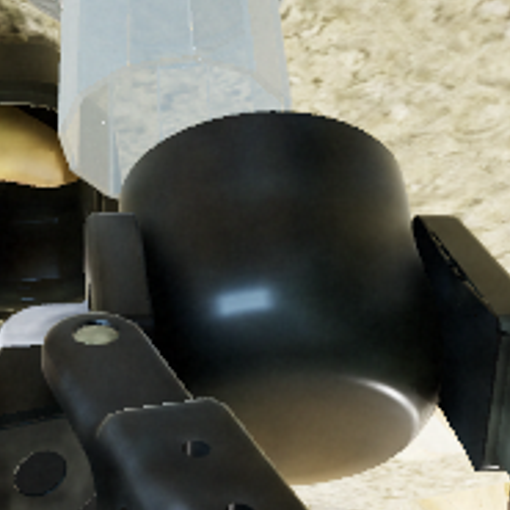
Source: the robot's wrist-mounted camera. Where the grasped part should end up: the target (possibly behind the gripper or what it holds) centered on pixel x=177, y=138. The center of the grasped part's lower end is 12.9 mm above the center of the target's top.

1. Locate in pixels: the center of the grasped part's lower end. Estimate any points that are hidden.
[259, 204]
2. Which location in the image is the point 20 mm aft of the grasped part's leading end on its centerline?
[269, 308]
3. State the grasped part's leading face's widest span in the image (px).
286
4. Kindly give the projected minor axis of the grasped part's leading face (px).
168
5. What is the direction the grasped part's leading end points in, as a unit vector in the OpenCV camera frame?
[0.04, -0.79, 0.61]
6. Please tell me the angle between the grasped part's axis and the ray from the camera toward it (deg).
53.5
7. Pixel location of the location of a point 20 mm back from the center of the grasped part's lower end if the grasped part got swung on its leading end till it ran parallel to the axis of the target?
[270, 309]
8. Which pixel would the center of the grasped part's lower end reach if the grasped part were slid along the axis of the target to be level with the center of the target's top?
[252, 143]
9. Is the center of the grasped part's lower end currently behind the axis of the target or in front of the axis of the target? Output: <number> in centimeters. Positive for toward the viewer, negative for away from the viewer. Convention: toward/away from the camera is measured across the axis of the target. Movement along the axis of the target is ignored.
-0.3
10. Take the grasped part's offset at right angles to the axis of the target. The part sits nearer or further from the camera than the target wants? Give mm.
Further, 3 mm.
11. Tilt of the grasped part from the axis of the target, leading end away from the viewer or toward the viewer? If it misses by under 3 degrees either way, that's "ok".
ok
